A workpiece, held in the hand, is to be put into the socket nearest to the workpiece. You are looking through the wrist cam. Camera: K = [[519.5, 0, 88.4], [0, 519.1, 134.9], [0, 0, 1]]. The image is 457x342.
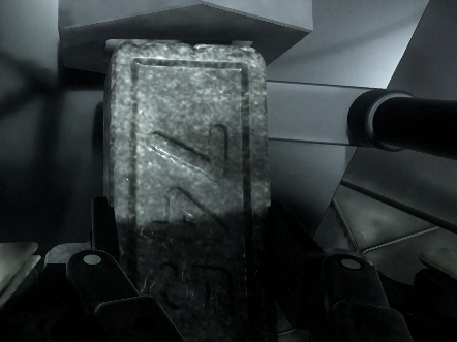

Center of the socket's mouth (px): (173, 52)
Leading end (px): (179, 54)
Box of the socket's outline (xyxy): [102, 39, 256, 63]
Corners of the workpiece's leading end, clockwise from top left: (119, 36), (254, 41), (230, 69), (113, 66)
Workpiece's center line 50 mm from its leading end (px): (182, 197)
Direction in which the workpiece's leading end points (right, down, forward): [0.02, -0.98, 0.22]
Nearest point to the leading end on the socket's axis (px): (173, 62)
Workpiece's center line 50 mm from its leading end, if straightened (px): (181, 198)
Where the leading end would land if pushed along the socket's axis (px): (179, 43)

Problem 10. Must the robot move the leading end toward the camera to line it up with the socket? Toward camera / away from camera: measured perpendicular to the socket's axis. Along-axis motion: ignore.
No

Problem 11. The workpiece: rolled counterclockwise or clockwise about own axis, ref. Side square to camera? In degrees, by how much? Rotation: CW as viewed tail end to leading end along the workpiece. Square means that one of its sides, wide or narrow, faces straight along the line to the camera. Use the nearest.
Clockwise, 12 degrees

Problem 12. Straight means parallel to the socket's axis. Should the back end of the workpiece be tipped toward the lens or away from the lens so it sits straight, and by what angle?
Away from the lens, 5°

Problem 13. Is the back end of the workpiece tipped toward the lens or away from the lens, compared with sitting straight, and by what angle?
Toward the lens, 5°
